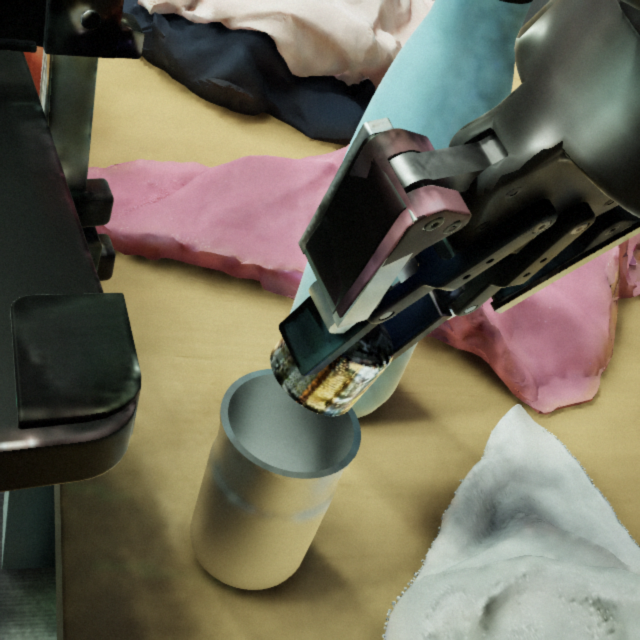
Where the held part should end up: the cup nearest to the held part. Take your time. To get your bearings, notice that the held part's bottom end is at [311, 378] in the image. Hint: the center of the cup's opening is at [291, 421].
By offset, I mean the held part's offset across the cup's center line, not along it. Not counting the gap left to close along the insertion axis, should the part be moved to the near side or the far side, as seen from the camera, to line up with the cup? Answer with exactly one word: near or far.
near
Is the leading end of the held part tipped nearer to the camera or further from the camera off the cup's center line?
Nearer
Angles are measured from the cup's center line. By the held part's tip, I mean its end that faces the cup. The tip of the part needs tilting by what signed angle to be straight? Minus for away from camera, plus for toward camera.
-6°
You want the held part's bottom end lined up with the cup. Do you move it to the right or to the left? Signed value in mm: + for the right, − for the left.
-1.3
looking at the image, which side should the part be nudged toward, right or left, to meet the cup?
left
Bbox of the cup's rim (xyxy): [228, 375, 353, 472]
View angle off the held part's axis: 55°
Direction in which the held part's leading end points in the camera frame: [-0.52, 0.67, 0.53]
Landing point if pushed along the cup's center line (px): [296, 417]
